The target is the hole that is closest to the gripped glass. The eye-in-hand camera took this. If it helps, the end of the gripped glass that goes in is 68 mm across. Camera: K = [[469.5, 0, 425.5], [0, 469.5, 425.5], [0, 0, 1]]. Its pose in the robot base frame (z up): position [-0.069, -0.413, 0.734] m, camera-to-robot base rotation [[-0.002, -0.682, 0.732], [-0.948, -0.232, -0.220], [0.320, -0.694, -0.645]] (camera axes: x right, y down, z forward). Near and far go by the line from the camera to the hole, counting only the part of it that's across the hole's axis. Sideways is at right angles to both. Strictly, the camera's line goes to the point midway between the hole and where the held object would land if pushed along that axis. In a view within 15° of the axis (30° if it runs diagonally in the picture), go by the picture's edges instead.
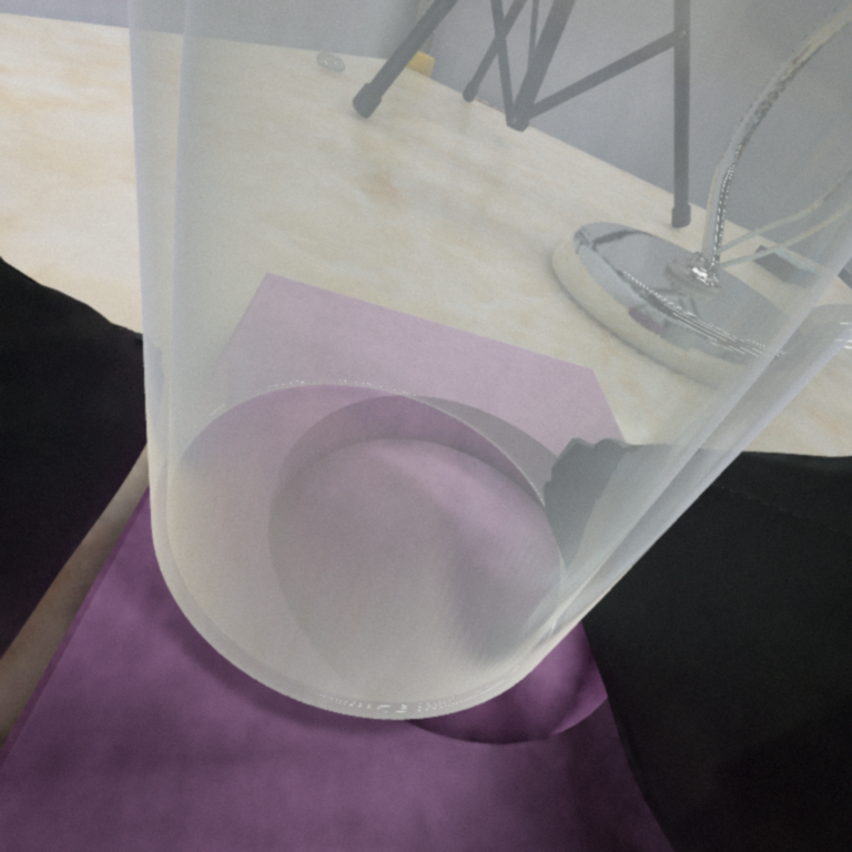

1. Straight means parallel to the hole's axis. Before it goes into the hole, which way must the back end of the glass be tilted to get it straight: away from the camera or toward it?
The back end must be tilted 5° toward the camera.
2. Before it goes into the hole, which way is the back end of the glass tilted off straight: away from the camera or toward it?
The back end is tilted 5° away from the camera.
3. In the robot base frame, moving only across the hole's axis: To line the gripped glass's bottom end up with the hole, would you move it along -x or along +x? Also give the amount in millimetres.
+x, 1.5 mm
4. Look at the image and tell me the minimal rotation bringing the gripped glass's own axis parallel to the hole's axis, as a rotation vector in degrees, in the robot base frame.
[1, -6, 0]
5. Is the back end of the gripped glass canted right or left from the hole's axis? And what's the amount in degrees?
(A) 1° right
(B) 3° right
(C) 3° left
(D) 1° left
C
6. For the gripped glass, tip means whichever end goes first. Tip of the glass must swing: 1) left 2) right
1
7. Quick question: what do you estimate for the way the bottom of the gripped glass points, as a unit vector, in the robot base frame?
[-0.10, -0.01, -1.00]
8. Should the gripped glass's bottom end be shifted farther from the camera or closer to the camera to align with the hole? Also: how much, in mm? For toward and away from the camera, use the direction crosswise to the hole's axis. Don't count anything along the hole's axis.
farther, 7.9 mm
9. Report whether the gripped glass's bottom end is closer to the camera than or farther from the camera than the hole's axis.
closer
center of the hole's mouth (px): [465, 522]
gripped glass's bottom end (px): [383, 498]
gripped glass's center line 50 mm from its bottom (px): [501, 189]
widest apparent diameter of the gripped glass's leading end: 426 px
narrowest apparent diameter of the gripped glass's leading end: 327 px
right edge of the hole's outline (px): [635, 620]
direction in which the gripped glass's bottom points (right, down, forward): [-0.31, 0.76, 0.57]
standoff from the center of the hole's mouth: 4.0 mm
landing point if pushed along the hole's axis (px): [377, 512]
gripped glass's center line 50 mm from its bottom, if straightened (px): [513, 203]
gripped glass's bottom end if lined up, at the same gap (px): [473, 510]
